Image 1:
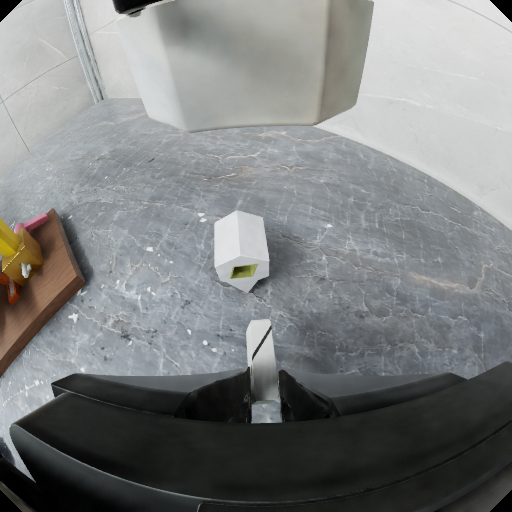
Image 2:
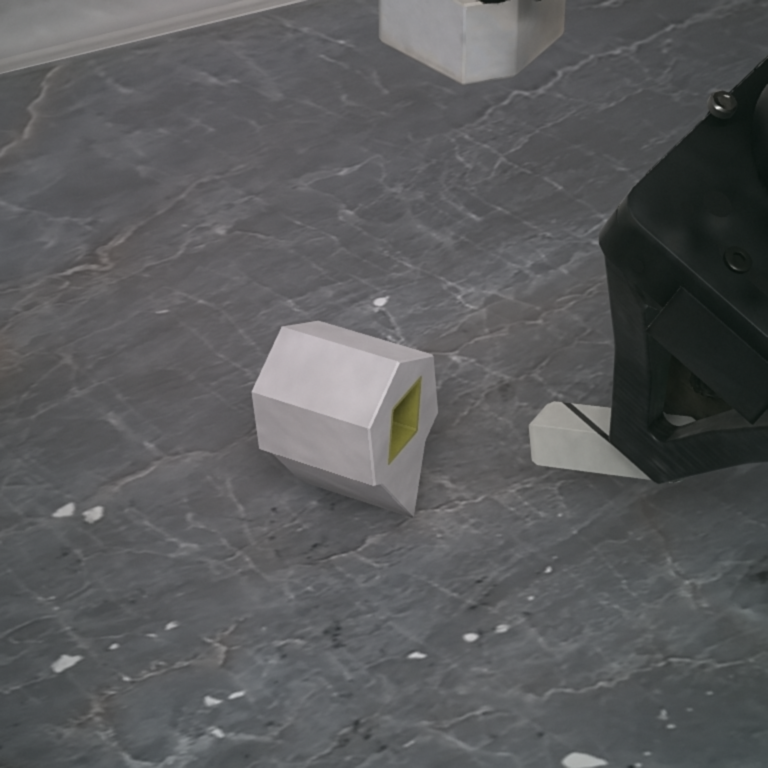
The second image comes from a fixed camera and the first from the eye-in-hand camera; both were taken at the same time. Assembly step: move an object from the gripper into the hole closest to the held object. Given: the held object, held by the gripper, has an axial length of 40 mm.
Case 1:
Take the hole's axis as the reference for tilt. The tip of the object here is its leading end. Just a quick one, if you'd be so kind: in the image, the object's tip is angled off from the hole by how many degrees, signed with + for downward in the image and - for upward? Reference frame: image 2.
+9°

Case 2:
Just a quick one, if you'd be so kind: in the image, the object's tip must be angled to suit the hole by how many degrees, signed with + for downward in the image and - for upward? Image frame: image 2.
-9°

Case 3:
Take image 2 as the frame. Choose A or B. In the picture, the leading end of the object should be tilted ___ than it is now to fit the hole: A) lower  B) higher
B

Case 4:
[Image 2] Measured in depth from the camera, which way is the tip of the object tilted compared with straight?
Away from the camera

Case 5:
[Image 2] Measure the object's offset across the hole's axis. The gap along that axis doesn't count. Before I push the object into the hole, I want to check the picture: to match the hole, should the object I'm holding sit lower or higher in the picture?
lower

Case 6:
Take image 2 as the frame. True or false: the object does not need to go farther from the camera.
True
